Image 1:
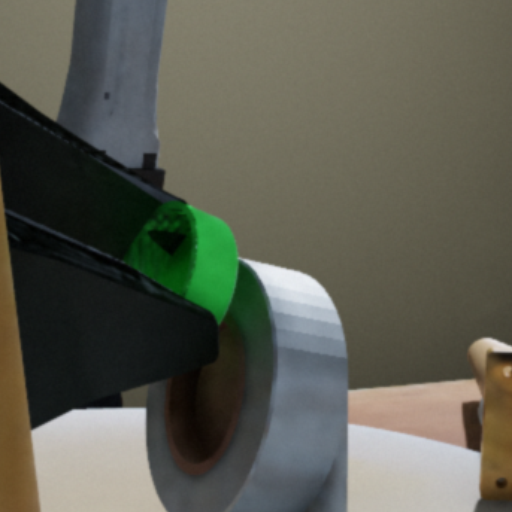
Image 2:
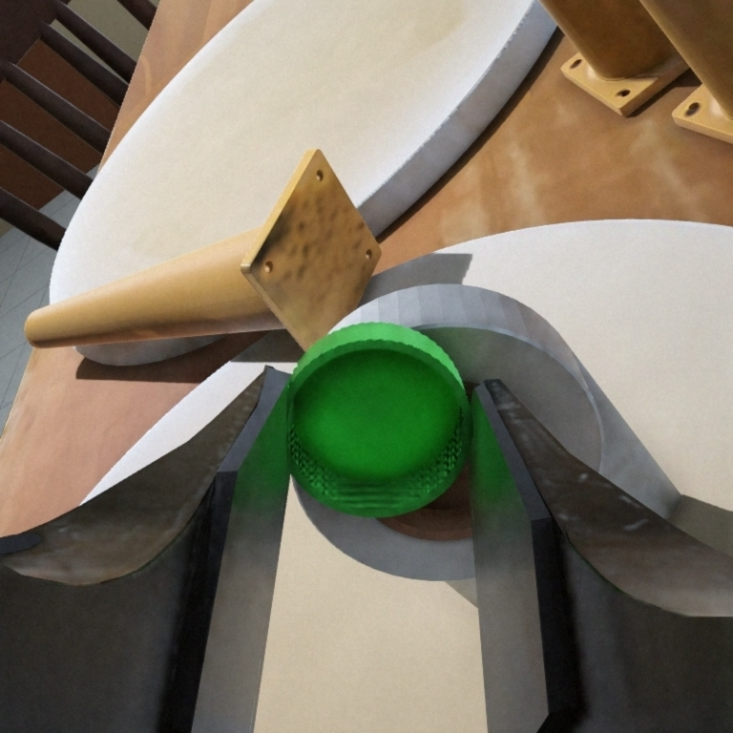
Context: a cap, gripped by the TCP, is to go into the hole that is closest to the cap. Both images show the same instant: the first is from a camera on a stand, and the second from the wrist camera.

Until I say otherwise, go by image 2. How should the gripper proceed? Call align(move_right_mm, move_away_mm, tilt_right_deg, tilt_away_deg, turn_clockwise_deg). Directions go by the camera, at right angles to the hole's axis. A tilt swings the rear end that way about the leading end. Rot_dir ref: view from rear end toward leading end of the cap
align(12.5, 18.6, -1, 8, 0)
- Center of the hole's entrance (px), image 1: (201, 389)
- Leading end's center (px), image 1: (197, 288)
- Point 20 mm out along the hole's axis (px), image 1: (119, 377)
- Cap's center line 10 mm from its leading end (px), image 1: (160, 275)
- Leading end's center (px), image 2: (374, 404)
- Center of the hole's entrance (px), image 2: (446, 465)
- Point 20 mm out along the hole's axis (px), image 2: (455, 531)
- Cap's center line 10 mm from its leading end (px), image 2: (375, 427)
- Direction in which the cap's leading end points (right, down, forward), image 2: [0.00, -0.36, 0.93]
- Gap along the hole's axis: 5.4 mm
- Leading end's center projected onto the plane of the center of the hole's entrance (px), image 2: (374, 389)
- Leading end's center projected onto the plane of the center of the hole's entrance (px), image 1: (218, 292)
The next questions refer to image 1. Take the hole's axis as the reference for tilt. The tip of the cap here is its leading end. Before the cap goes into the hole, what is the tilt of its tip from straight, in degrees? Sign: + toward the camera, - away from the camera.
-5°
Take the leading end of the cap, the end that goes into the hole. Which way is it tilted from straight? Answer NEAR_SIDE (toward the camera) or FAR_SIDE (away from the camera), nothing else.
FAR_SIDE
